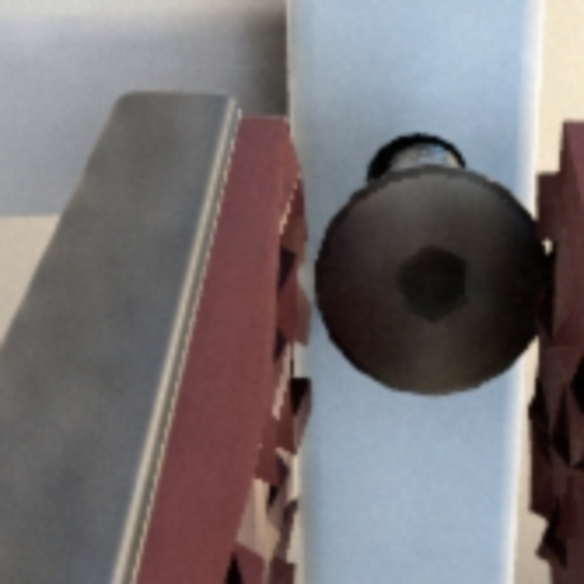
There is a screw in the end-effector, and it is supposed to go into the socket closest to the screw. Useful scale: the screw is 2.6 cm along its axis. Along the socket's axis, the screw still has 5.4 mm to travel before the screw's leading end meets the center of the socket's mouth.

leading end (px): [423, 182]
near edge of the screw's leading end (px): [415, 142]
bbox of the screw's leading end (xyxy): [383, 141, 463, 222]
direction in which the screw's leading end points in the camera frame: [0.03, -0.20, 0.98]
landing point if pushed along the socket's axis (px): [414, 142]
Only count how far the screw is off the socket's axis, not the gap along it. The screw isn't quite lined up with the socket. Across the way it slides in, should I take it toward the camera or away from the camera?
away
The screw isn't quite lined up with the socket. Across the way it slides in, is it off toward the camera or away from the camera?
toward
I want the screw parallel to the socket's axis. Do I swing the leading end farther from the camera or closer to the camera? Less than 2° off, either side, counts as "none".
closer
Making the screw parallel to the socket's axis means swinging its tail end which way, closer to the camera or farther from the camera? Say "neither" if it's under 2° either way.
farther
